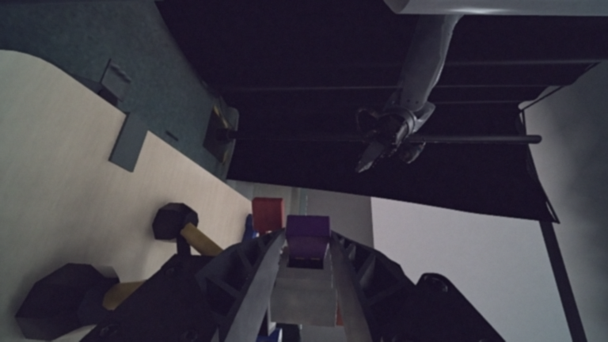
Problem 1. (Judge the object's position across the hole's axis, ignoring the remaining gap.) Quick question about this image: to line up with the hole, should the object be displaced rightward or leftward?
It should be displaced leftward.

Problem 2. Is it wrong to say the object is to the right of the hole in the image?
No

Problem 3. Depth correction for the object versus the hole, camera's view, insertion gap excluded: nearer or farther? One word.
nearer

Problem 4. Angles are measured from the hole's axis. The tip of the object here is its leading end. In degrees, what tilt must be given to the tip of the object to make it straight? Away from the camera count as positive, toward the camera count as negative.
-37°

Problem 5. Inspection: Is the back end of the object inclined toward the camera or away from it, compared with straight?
The back end is inclined 37° toward the camera.

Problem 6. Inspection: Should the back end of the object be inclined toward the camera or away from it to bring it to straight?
The back end should be inclined 37° away from the camera.
